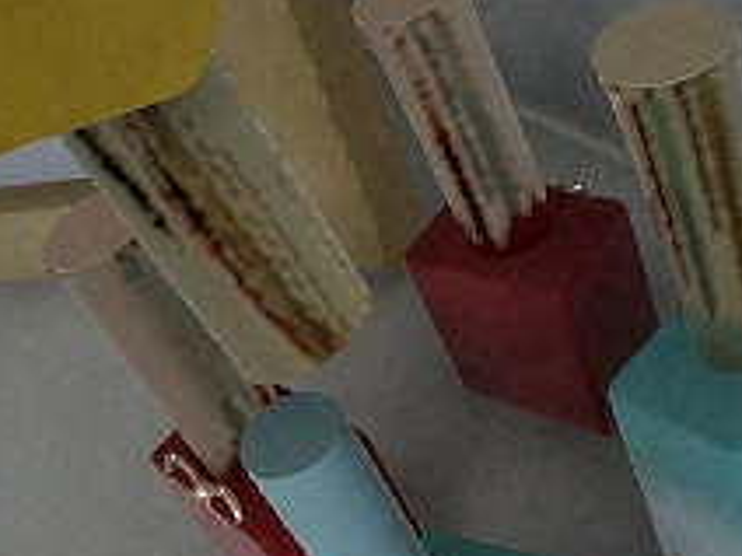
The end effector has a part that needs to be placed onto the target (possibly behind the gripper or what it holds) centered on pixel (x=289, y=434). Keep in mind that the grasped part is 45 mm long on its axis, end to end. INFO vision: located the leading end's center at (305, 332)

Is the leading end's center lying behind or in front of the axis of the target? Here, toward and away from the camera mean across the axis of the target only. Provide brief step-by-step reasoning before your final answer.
Leading end at (305, 332), target at (289, 434)
Gap along the axis ≈ 5.1 mm
Pushed straight on, it lands at (329, 373)
Its miss has a component of 30.8 px away from the viewer
Scale that way ≈ 7.81 px/mm
Offset = 30.8 / 7.81 = 3.9 mm
Answer: behind
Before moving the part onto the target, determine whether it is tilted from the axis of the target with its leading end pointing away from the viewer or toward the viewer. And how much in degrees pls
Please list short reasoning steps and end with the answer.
If it were straight, the part would be seen about 53° from end-on
It's seen about 64° from end-on
Its top leans 64 - 53 = 11° away from the viewer, so its leading end points toward the viewer
Answer: toward, 11 degrees
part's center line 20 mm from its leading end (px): (166, 137)
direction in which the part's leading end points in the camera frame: [0.54, 0.71, 0.46]
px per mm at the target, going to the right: 12.2
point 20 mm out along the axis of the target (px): (174, 258)
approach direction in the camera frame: [0.44, 0.64, 0.63]
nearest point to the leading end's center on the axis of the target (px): (263, 394)
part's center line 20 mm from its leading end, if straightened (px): (191, 143)
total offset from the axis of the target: 6.8 mm
